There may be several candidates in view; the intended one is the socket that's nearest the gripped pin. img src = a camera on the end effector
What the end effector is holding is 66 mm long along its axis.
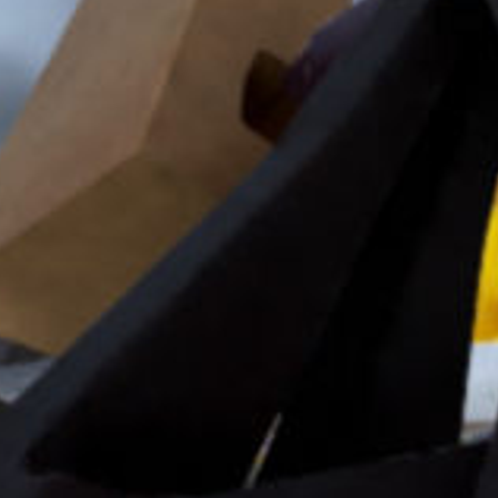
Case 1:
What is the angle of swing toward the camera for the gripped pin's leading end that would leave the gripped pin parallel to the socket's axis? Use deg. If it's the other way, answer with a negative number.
-10
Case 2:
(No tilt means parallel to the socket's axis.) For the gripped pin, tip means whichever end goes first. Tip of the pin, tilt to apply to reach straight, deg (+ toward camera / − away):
-10°
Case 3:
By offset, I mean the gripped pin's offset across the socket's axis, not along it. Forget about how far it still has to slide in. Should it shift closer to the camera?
No
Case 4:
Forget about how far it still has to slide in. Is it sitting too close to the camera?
Yes
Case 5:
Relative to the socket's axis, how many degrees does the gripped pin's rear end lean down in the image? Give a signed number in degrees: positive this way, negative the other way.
-1
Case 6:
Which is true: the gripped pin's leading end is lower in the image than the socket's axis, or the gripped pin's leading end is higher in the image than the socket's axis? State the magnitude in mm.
Lower, 0.3 mm
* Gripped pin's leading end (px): (296, 91)
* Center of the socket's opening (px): (278, 100)
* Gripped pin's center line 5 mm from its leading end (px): (328, 69)
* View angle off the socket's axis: 49°
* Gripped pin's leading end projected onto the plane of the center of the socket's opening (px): (270, 108)
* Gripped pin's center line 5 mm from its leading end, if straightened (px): (325, 72)
